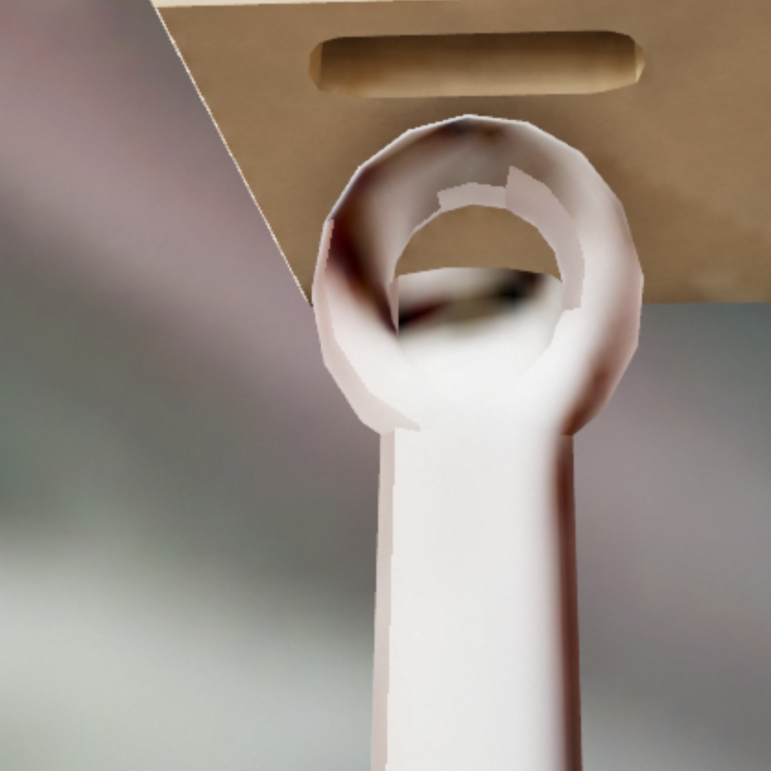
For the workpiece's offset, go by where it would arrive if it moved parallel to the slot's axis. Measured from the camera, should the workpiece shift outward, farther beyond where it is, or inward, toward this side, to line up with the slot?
Inward

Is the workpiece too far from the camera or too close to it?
Too far from the camera, by 3.5 mm.

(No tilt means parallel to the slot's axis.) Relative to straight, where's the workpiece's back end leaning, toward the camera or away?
It's leaning away from the camera.
